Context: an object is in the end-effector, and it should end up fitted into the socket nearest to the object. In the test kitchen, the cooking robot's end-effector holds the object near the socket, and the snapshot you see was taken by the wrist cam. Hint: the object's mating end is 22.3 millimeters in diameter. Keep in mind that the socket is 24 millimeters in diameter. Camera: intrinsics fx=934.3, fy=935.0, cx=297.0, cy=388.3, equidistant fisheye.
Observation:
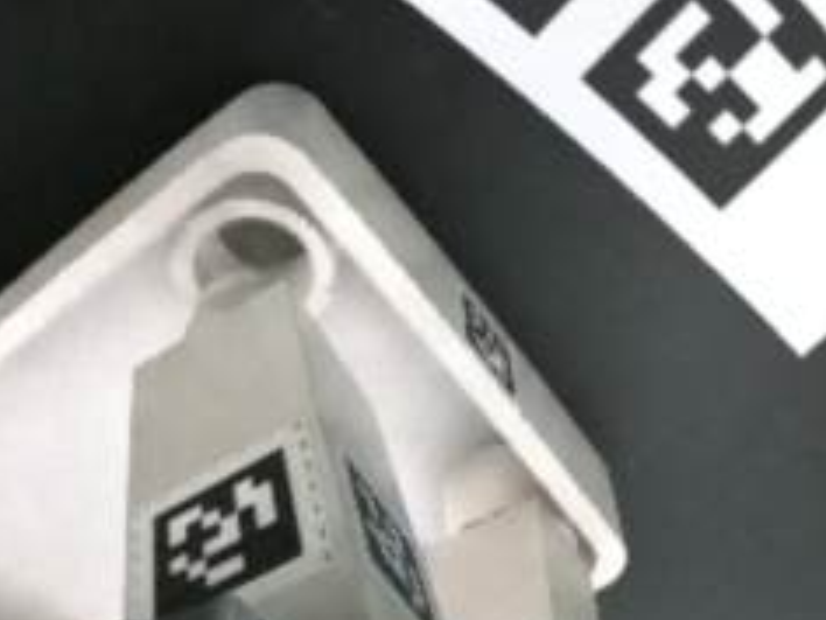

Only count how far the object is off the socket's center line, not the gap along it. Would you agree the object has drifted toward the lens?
No
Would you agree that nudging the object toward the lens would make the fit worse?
No
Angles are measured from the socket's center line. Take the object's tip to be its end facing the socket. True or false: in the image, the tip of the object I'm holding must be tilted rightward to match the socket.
True
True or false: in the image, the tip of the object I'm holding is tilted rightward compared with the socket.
False
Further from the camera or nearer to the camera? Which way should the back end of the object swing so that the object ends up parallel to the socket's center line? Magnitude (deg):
Further, 7°
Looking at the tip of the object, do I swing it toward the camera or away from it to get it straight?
Toward
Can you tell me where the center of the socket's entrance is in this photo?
(253, 272)
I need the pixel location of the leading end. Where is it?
(244, 315)
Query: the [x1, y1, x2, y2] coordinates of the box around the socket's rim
[194, 218, 313, 322]
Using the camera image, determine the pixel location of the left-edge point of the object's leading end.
(193, 306)
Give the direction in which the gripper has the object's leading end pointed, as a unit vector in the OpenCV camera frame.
[-0.12, -0.54, 0.83]
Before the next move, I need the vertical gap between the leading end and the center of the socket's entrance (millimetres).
10.7 mm
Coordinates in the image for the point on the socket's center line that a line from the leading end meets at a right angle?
(246, 299)
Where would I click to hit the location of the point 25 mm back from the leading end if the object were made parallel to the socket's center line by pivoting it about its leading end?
(223, 392)
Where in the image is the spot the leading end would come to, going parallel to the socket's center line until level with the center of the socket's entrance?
(251, 287)
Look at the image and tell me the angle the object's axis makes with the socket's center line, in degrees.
13°
